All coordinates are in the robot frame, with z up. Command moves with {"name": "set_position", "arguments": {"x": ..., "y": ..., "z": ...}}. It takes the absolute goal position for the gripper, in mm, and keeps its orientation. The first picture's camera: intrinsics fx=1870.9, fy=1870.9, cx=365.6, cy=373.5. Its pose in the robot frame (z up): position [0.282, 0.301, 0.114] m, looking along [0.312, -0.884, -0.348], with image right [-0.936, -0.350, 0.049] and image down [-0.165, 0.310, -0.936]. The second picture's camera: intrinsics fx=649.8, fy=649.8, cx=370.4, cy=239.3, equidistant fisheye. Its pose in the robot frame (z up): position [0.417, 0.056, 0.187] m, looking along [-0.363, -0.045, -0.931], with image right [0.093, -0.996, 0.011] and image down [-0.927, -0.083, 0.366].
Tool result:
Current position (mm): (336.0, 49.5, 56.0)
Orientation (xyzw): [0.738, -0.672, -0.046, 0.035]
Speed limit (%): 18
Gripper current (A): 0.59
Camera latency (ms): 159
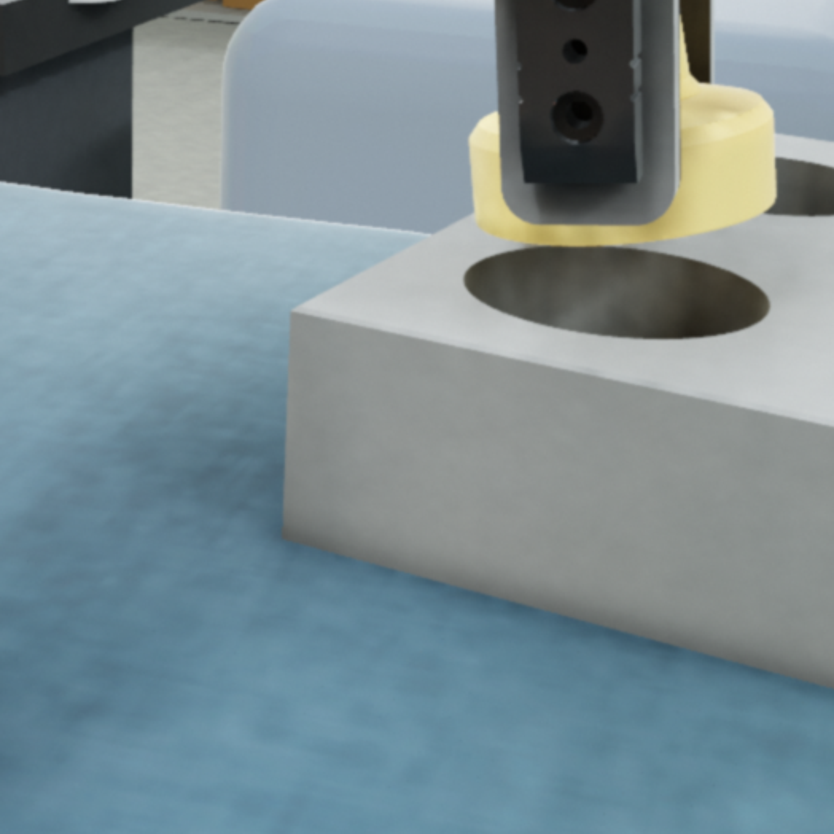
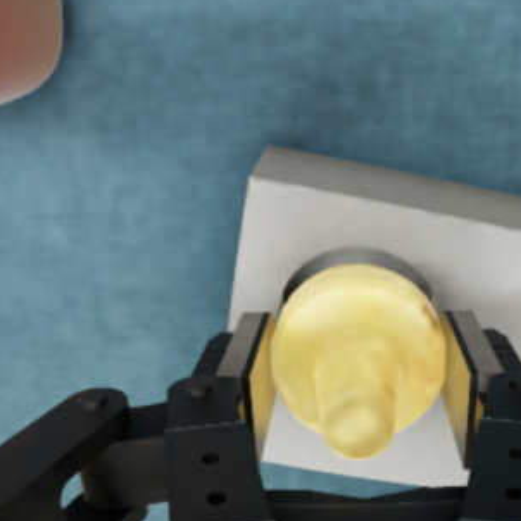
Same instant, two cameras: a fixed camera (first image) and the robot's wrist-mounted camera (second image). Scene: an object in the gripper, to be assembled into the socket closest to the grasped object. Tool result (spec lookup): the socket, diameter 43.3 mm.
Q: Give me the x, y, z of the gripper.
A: (336.0, 49.5, 56.0)
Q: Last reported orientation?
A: [0.738, -0.672, -0.046, 0.035]
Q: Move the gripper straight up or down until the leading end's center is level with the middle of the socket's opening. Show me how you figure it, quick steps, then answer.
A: Now at (336.0, 49.5, 56.0)
Move by (0.0, 0.0, -11.3)
x: 336.0 + 0.0 = 336.0
y: 49.5 + 0.0 = 49.5
z: 56.0 - 11.3 = 44.7
Answer: {"name": "set_position", "arguments": {"x": 336.0, "y": 49.5, "z": 44.7}}
